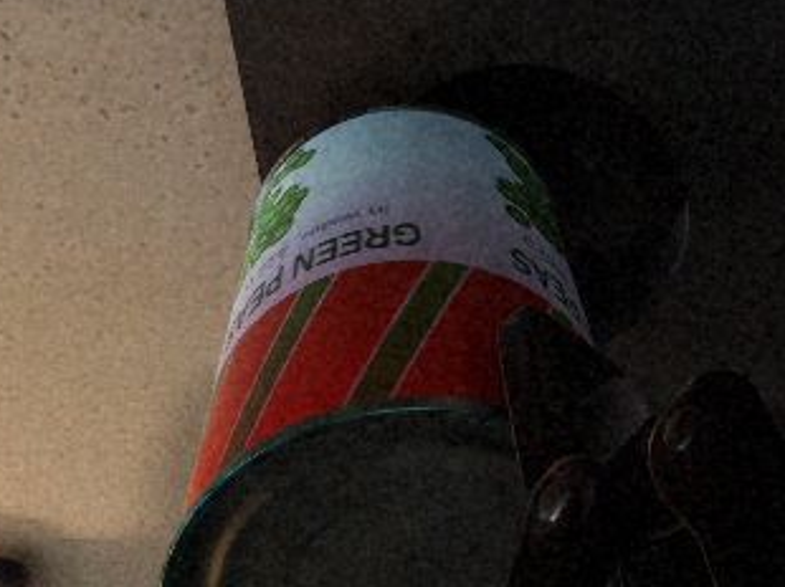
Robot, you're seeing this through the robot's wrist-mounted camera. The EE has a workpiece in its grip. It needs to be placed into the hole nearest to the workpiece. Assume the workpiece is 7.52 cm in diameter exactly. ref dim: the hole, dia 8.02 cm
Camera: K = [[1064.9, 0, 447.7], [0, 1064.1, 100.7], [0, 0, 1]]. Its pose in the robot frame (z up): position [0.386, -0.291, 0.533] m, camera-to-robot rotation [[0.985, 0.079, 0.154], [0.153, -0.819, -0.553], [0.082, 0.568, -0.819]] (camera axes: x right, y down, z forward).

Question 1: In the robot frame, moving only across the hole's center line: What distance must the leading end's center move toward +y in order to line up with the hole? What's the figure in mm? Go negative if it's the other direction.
9

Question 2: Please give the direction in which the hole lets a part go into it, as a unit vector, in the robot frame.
[0.31, -0.19, -0.93]

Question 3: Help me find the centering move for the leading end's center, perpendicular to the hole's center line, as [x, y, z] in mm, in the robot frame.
[25.4, 8.9, 6.6]

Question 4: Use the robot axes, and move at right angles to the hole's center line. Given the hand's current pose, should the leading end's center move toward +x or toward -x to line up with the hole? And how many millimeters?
25 mm +x

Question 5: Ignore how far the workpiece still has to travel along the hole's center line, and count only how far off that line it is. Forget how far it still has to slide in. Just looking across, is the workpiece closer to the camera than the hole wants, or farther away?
farther away

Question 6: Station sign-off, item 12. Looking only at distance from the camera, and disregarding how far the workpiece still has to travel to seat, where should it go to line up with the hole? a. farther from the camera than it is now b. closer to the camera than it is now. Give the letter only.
b

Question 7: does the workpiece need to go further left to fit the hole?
no

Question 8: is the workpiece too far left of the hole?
yes
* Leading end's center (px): [405, 243]
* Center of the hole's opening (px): [523, 216]
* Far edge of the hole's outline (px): [471, 340]
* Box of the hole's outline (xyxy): [369, 64, 688, 354]
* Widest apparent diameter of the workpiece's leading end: 308 px
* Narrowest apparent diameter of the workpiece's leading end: 270 px
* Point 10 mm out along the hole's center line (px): [518, 235]
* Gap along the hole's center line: 13 mm
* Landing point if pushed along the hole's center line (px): [416, 220]
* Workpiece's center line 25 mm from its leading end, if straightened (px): [378, 297]
